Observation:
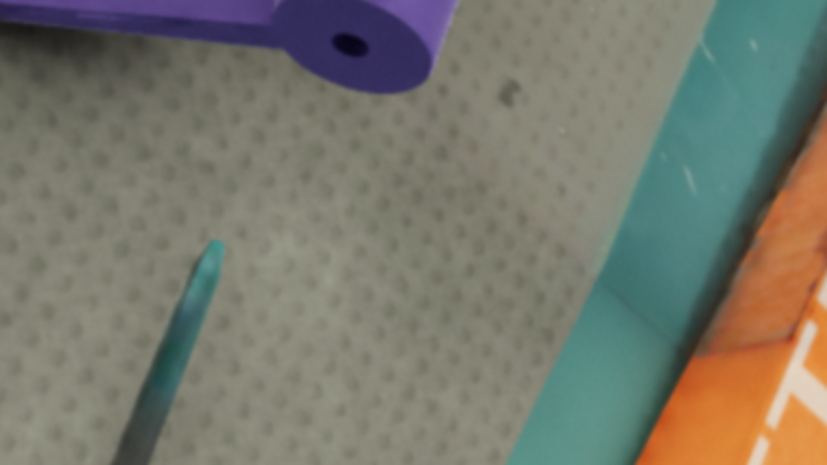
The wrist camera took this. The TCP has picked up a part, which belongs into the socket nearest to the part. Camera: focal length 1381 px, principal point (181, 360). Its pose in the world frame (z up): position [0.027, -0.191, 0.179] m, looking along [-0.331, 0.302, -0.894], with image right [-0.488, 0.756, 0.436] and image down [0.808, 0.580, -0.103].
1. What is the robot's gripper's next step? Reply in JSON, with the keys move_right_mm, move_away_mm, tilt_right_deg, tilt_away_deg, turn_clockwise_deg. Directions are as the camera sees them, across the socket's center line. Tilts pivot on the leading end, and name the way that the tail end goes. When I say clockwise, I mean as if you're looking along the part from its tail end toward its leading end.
{"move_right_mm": 5.7, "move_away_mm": -4.1, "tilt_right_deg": 0, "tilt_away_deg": 6, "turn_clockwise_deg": 0}

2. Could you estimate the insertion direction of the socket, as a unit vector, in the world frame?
[-0.99, -0.16, 0.00]

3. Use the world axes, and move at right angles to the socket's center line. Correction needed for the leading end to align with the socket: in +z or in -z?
+z

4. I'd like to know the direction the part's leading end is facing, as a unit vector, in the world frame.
[-0.99, -0.13, -0.10]

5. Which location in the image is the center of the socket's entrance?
(350, 45)

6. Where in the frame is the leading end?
(216, 243)

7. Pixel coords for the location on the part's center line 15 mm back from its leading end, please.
(170, 360)

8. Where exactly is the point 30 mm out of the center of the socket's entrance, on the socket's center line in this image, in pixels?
(259, 276)

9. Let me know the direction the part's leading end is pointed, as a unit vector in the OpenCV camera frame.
[0.34, -0.86, 0.38]

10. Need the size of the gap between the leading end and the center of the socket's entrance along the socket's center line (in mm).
26.8

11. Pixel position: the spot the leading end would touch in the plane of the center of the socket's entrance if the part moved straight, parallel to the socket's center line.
(297, 44)

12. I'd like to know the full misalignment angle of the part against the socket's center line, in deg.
6
